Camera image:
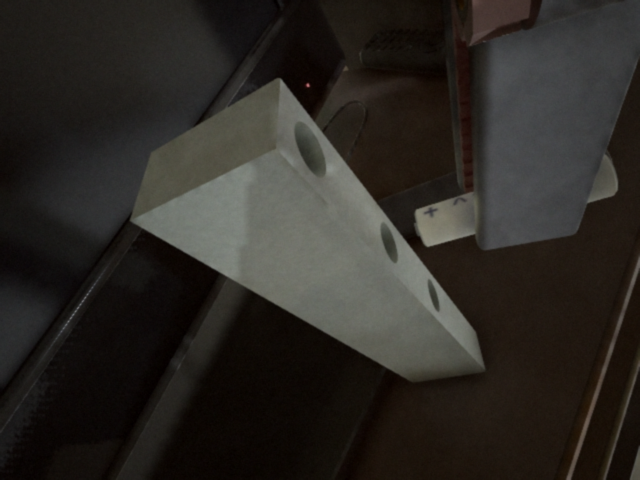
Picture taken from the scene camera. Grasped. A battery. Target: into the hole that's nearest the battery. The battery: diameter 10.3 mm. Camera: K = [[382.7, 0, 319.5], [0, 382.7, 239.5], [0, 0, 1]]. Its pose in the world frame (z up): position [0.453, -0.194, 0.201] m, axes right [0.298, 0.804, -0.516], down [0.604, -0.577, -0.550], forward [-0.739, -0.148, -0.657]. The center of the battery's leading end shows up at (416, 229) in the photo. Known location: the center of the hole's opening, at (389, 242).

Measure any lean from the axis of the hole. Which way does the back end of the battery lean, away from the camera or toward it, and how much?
Away from the camera, 3 degrees.
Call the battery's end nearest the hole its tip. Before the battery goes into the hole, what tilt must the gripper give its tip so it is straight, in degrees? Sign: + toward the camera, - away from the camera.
-3°
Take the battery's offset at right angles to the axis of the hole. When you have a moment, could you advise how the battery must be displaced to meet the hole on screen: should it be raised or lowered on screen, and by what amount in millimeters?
Lowered, 1 mm
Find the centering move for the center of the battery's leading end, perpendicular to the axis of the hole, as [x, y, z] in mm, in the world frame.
[0.1, -0.1, -1.5]
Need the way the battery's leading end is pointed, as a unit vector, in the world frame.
[-0.37, -0.93, 0.06]
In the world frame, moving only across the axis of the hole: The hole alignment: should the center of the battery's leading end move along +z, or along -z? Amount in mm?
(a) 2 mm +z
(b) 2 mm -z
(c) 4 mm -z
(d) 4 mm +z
b
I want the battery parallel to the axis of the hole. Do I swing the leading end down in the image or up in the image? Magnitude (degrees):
Down, 1°
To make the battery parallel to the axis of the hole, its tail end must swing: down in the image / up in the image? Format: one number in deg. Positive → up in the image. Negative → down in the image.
1
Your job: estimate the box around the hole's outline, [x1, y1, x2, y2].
[380, 222, 397, 263]
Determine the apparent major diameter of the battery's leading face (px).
38 px
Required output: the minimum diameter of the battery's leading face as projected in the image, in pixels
5 px
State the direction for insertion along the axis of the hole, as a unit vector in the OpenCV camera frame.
[-0.86, 0.30, 0.42]
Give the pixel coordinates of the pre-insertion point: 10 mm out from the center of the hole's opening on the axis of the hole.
(424, 231)
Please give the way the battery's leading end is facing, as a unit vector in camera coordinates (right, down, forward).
[-0.89, 0.28, 0.37]
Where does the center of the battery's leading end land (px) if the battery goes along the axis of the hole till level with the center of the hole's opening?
(387, 239)
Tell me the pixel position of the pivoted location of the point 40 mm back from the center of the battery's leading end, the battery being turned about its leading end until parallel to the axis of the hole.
(588, 174)
